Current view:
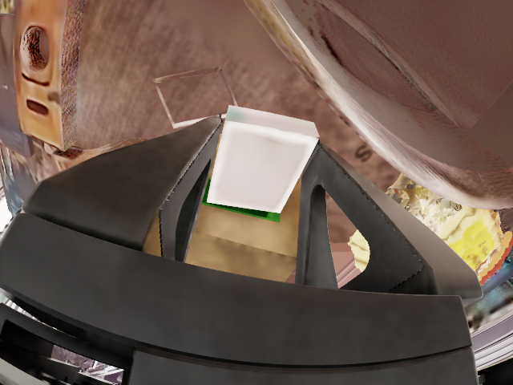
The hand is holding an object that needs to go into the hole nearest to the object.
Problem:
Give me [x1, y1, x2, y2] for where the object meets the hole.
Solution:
[160, 90, 330, 260]
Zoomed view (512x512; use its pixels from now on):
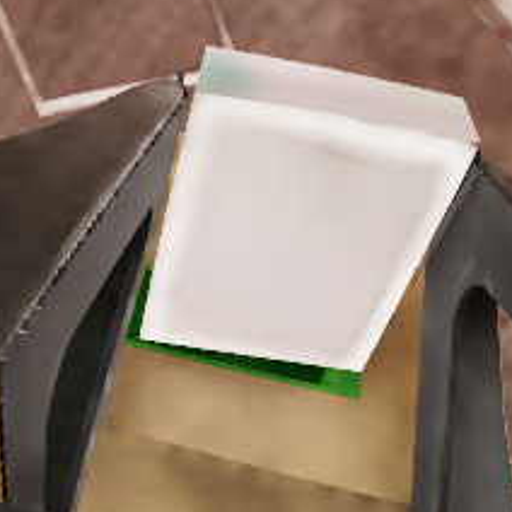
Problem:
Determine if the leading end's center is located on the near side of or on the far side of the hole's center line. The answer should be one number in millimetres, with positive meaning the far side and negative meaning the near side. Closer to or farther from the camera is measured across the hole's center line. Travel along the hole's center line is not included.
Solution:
0
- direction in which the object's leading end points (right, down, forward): [-0.27, 0.68, 0.68]
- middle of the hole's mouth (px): (231, 329)
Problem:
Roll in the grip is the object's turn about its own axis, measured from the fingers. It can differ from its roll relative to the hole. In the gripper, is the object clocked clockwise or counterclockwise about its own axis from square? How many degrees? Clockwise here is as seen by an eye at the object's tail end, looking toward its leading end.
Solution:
1 degree counterclockwise
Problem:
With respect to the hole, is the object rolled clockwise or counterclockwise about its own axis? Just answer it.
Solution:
counterclockwise
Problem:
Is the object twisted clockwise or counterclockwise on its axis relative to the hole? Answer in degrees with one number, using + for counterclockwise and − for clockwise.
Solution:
6
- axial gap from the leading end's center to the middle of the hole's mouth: 2 mm
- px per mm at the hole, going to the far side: 4.2
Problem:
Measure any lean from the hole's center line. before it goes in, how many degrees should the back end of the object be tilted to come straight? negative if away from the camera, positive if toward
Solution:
-3°
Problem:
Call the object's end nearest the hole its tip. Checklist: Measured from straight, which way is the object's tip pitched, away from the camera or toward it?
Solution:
The tip is pitched 3° away from the camera.
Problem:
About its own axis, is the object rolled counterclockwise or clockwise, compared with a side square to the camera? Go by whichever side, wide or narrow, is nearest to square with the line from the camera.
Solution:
counterclockwise
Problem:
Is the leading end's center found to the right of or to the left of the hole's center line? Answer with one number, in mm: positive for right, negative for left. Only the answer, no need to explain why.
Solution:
3
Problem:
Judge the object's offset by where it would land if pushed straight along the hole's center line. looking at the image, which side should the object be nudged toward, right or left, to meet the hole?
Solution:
left
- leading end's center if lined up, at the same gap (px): (234, 320)
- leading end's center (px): (254, 327)
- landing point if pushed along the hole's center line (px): (250, 336)
